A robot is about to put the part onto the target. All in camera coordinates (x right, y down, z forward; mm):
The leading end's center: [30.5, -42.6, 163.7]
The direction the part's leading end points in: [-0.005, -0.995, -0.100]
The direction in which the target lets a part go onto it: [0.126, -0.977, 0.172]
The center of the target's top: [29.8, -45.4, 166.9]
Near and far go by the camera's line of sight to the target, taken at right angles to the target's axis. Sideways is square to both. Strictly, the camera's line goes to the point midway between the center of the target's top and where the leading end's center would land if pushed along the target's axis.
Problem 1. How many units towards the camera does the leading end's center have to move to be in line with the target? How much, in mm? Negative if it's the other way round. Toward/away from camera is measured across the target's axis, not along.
-2.5
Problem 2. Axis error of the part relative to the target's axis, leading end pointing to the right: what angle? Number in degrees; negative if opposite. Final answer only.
-5
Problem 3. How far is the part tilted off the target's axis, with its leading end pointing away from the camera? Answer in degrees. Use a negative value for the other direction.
-17
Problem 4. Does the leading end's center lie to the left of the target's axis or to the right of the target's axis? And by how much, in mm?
right, 1.5 mm
